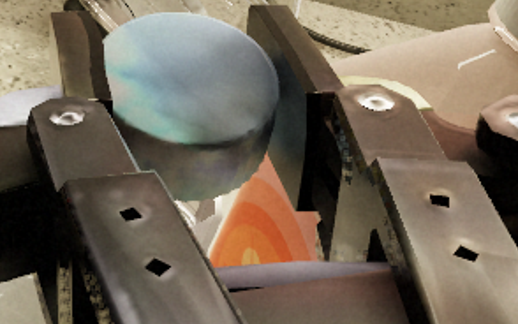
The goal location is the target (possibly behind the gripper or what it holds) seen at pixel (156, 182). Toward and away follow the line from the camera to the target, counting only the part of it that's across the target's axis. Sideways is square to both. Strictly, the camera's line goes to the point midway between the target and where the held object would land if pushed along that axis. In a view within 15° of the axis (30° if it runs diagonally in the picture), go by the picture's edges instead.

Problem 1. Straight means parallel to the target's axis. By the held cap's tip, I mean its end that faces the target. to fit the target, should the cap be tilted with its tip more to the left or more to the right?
left
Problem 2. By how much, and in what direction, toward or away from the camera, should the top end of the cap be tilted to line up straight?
13° away from the camera
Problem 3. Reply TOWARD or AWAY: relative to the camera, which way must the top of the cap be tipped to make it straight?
AWAY
